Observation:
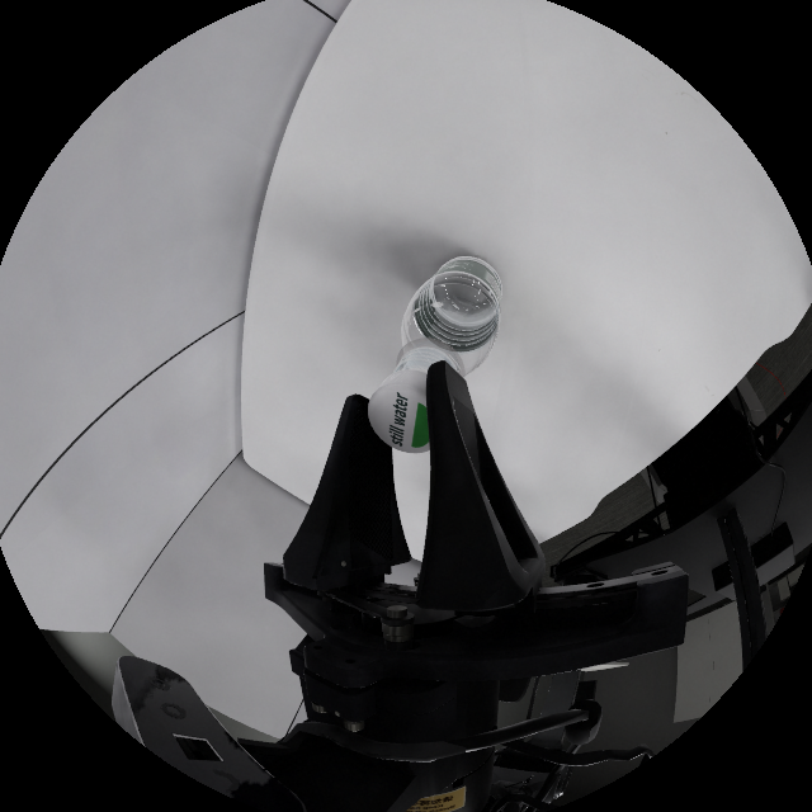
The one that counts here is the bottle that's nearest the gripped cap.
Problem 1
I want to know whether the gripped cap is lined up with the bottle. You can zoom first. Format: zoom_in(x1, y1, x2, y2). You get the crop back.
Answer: zoom_in(360, 310, 490, 440)
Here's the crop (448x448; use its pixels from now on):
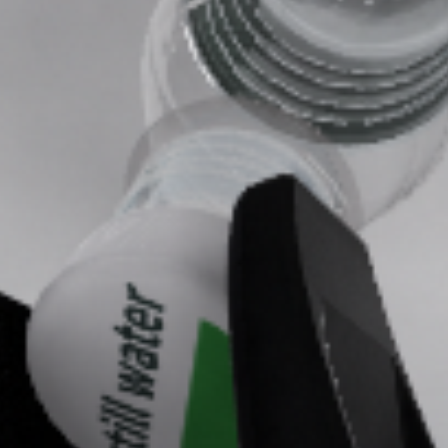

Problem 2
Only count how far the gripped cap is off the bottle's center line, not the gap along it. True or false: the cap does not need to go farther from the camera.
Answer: True

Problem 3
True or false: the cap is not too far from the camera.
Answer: False

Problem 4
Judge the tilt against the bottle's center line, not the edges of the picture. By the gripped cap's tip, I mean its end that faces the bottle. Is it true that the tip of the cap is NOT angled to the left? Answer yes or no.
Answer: yes
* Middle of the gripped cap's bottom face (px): (189, 328)
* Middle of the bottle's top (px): (205, 282)
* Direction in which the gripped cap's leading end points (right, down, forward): [0.35, -0.50, 0.79]
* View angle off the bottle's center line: 38°
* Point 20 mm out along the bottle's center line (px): (155, 388)
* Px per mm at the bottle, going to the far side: 6.6
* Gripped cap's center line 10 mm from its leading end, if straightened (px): (163, 382)
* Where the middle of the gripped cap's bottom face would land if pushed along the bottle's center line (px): (203, 298)
